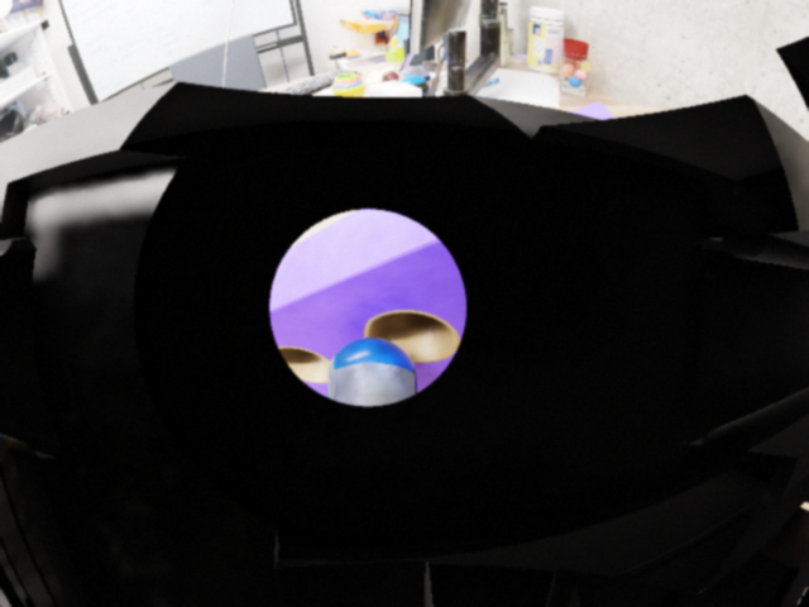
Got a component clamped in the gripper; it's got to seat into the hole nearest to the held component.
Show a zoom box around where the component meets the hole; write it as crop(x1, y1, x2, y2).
crop(200, 160, 500, 460)
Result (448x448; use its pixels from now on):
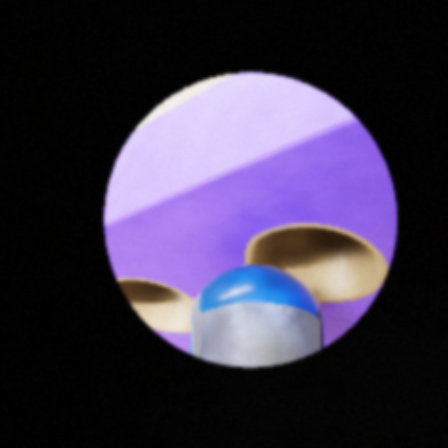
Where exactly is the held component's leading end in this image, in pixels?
(255, 275)
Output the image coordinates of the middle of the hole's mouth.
(315, 267)
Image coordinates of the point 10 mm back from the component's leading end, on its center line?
(256, 309)
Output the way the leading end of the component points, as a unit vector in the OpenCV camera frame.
[-0.05, -0.82, 0.57]
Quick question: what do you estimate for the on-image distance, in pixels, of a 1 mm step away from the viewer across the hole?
2.0
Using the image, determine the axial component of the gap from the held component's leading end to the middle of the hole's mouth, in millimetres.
3
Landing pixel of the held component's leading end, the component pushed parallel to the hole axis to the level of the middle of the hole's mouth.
(257, 266)
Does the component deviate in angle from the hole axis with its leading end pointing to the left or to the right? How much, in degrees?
11° left
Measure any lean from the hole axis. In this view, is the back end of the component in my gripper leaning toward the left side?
No
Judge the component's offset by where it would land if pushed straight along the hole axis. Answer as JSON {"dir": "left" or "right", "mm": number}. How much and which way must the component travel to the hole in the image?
{"dir": "right", "mm": 15}
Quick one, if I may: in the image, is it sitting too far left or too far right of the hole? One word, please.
left
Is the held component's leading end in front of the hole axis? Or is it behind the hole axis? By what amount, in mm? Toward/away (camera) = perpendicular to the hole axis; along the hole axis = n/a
4 mm behind
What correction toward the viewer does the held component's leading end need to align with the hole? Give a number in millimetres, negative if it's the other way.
4
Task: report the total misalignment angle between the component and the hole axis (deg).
11
